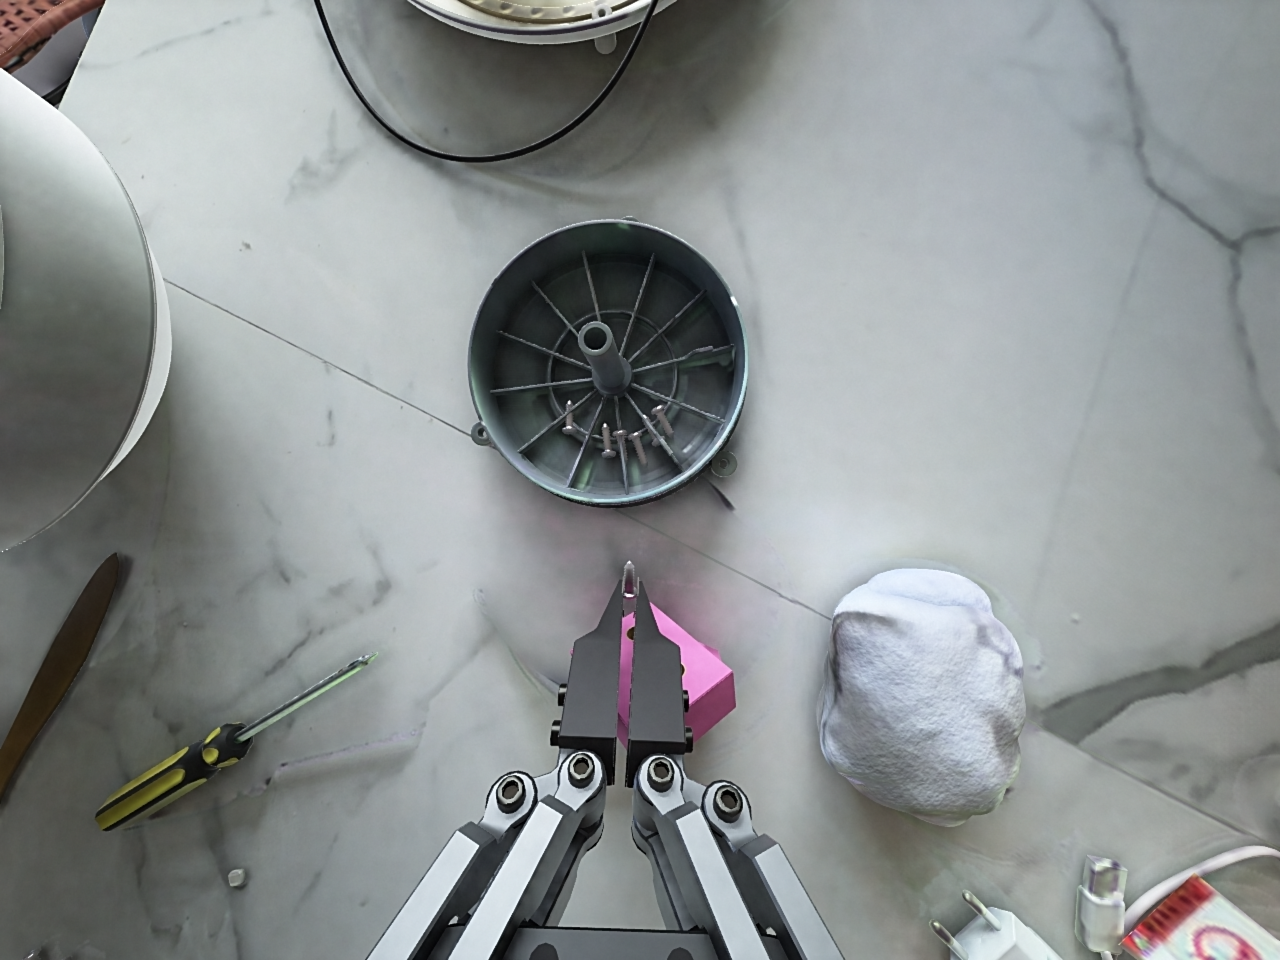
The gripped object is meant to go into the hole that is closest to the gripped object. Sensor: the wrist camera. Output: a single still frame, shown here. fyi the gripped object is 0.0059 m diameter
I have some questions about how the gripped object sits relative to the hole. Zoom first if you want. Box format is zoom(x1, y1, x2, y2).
zoom(560, 530, 710, 680)
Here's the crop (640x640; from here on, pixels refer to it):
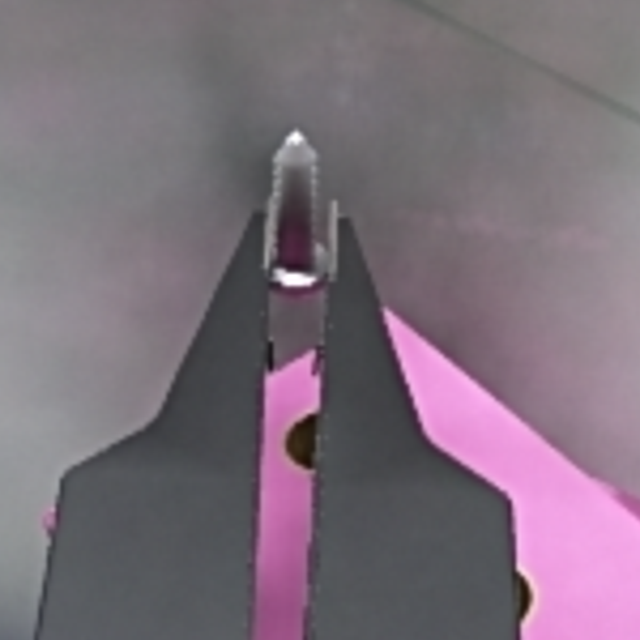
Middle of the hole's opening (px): (324, 439)
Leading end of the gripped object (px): (295, 282)
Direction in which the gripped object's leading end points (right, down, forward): [-0.01, 0.90, 0.44]
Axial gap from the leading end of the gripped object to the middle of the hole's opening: 14.1 mm
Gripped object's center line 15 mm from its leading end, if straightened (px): (266, 135)
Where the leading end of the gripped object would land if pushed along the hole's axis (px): (321, 410)
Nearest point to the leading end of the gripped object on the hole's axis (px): (298, 309)
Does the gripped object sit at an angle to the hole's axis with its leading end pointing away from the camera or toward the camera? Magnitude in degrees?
Away, 3.0 degrees
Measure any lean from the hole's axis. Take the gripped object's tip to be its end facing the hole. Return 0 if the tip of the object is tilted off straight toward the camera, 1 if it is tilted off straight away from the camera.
1
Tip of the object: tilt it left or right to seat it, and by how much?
Right by 8.8°
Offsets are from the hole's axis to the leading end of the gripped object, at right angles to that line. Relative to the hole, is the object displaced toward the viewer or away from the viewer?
Away from the viewer
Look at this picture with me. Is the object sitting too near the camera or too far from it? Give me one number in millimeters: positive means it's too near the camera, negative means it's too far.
-3.4 mm
